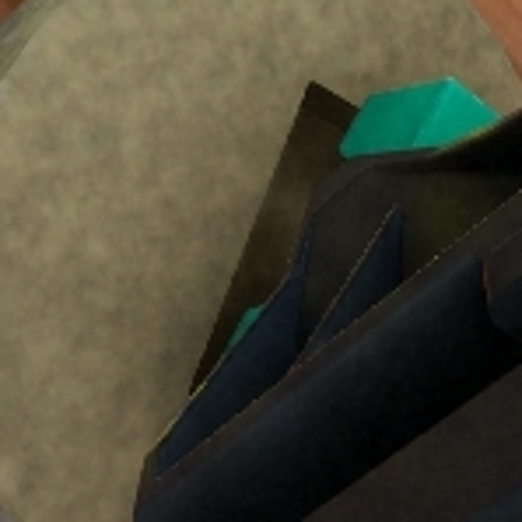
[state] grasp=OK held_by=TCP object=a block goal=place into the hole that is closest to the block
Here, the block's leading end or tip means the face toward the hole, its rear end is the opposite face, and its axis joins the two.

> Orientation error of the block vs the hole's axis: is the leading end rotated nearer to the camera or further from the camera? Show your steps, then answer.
If it were straight, the block would be seen about 37° from end-on
It's seen about 29° from end-on
Its rear end leans 37 - 29 = 8° nearer to the camera, so its leading end points further from the camera
Answer: Further
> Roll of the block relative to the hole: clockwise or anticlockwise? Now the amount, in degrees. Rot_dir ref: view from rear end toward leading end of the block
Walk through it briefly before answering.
Across its leading end, its midline runs from [273, 413] to [421, 134]
Matched to the hole, that would run from [294, 423] to [403, 122]
So it's rolled about 9° clockwise
Answer: 9° clockwise
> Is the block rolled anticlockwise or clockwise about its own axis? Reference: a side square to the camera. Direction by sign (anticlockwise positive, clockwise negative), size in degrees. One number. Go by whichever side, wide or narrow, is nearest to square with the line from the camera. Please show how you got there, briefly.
Across its leading end, its midline runs from [273, 413] to [421, 134]
Square to the camera, that would run from [335, 430] to [367, 109]
So it's rolled about 25° clockwise
Answer: -25
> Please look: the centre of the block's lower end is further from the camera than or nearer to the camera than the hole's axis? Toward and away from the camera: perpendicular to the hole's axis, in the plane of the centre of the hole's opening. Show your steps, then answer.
Leading end at [351, 266], hole at [315, 259]
Gap along the axis ≈ 7.2 mm
Pushed straight in, it lands at [329, 263]
Its miss has a component of 14.1 px further from the camera
Scale that way ≈ 4.23 px/mm
Offset = 14.1 / 4.23 = 3.3 mm
Answer: Further
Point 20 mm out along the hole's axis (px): [379, 268]
